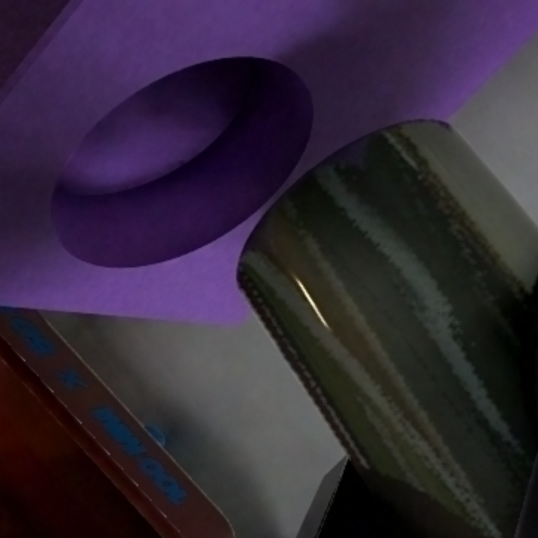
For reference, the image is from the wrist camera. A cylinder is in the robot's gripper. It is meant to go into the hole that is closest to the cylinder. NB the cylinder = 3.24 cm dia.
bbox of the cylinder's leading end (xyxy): [234, 115, 461, 303]
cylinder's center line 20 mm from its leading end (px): [448, 346]
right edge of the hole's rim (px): [308, 88]
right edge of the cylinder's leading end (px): [461, 139]
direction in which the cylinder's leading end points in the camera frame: [-0.55, -0.76, 0.35]
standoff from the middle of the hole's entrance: 0.014 m
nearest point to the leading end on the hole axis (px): [248, 257]
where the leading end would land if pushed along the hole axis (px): [292, 137]
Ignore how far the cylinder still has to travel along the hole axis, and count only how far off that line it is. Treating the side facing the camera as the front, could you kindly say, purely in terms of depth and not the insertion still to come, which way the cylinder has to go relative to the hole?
Toward the front
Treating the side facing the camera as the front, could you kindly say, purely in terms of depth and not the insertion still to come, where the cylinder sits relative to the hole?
Behind it
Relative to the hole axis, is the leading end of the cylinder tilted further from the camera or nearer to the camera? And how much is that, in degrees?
0 degrees
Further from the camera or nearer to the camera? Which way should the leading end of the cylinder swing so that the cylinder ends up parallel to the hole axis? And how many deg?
0 degrees
